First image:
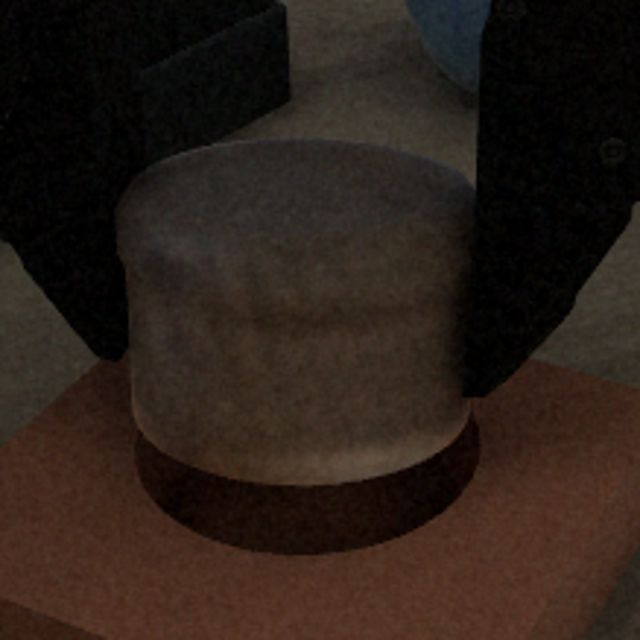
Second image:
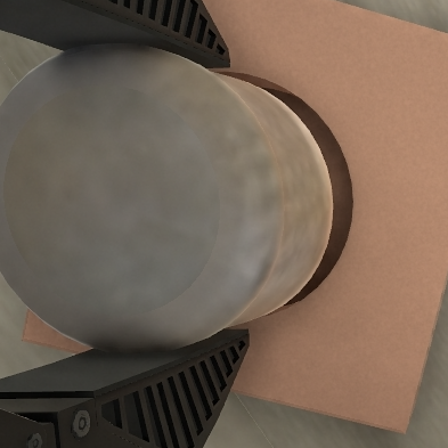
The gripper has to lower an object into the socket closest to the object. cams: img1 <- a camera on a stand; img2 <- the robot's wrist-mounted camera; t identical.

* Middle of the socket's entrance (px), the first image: (307, 439)
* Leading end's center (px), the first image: (301, 404)
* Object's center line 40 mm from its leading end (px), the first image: (300, 205)
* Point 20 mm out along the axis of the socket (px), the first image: (304, 354)
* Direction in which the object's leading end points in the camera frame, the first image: [-0.01, 0.86, 0.51]
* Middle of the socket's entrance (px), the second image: (228, 198)
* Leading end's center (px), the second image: (215, 202)
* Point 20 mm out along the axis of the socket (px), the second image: (202, 197)
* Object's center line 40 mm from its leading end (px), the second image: (121, 202)
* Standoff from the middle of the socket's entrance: 0.75 cm
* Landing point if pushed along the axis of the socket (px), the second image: (225, 202)
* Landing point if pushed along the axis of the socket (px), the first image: (303, 435)

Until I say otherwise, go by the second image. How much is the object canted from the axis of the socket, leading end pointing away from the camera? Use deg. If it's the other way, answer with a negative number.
-9

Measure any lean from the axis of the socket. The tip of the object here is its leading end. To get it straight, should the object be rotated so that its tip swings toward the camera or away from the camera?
Away from the camera

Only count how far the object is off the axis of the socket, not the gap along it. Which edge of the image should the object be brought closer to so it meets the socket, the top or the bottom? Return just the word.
top

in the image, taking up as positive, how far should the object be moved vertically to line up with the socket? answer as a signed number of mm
+1.1 mm

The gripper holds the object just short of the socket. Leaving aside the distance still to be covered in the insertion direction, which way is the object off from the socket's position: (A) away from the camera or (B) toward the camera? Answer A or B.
A

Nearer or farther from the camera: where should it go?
nearer
